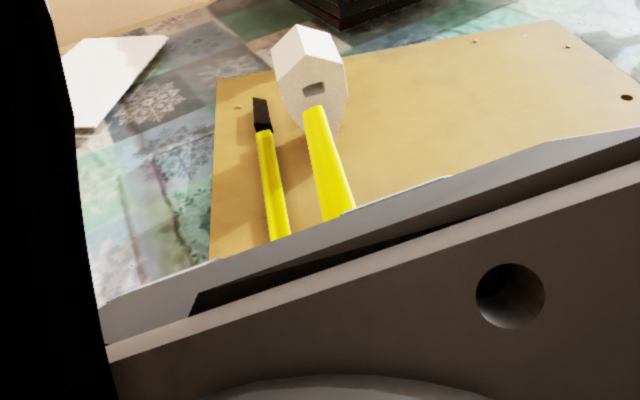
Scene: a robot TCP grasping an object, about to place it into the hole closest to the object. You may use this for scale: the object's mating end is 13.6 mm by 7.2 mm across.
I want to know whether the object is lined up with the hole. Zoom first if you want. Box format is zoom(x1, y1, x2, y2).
zoom(260, 50, 370, 160)
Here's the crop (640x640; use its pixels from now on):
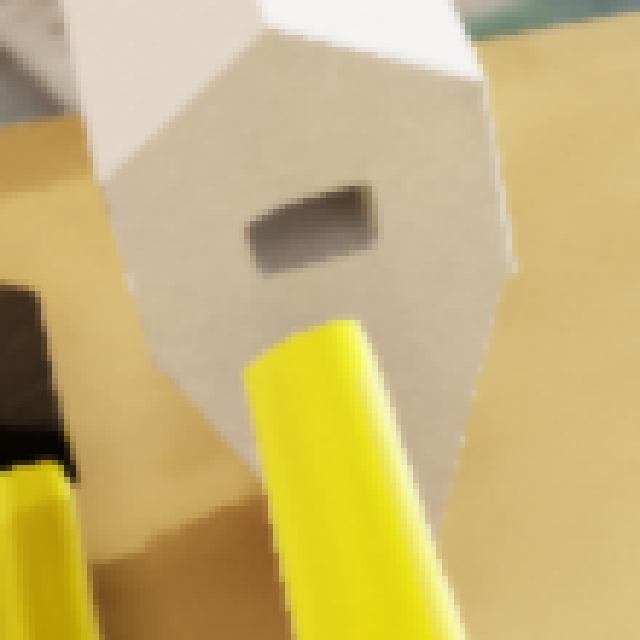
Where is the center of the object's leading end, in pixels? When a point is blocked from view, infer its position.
x=307, y=364
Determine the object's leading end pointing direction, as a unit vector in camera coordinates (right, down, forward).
[-0.12, -0.60, 0.79]
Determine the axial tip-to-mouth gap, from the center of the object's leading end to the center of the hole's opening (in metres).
0.0223
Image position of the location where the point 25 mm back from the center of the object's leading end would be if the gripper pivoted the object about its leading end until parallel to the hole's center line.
x=349, y=509
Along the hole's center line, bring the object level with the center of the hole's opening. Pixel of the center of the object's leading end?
x=274, y=251
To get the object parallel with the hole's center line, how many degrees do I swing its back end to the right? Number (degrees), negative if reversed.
+1
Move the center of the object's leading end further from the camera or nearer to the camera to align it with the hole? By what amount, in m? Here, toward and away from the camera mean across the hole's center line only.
0.0010 m nearer
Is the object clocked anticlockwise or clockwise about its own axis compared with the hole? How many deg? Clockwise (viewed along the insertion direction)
13° anticlockwise
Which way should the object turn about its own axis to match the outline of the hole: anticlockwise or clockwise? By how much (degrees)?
13° clockwise
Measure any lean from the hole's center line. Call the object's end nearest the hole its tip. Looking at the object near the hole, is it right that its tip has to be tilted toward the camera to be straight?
Yes
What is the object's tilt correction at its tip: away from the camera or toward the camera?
The tip needs 9° toward the camera.
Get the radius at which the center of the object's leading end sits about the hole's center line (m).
0.0049
